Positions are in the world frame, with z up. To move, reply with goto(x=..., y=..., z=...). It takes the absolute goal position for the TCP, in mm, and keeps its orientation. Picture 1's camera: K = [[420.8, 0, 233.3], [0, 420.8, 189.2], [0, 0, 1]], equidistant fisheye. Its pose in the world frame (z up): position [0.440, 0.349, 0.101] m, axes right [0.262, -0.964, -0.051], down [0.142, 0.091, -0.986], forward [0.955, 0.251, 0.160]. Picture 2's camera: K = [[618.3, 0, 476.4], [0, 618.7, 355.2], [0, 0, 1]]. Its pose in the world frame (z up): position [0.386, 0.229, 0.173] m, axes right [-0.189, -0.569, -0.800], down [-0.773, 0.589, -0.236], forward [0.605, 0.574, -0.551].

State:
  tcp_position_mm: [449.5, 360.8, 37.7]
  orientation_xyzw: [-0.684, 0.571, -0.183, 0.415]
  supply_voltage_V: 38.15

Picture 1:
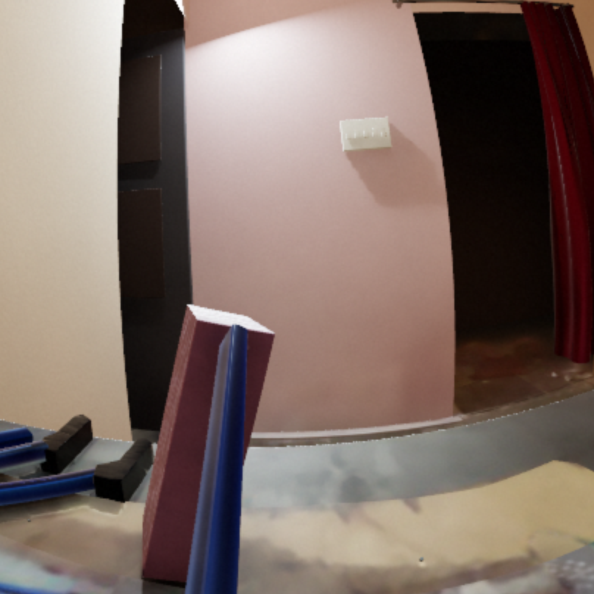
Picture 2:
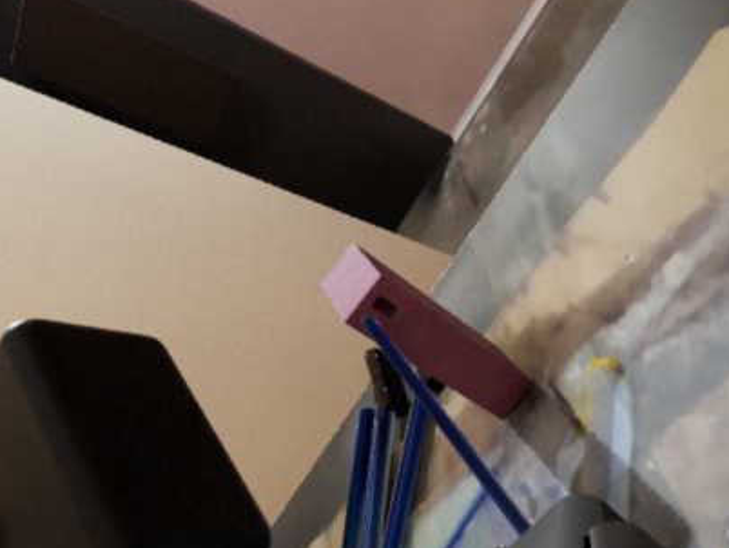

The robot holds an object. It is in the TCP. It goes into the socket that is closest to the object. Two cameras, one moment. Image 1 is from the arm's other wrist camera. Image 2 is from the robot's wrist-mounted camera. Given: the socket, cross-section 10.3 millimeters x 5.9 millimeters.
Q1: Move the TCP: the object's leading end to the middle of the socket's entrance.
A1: goto(x=464.2, y=364.0, z=27.8)
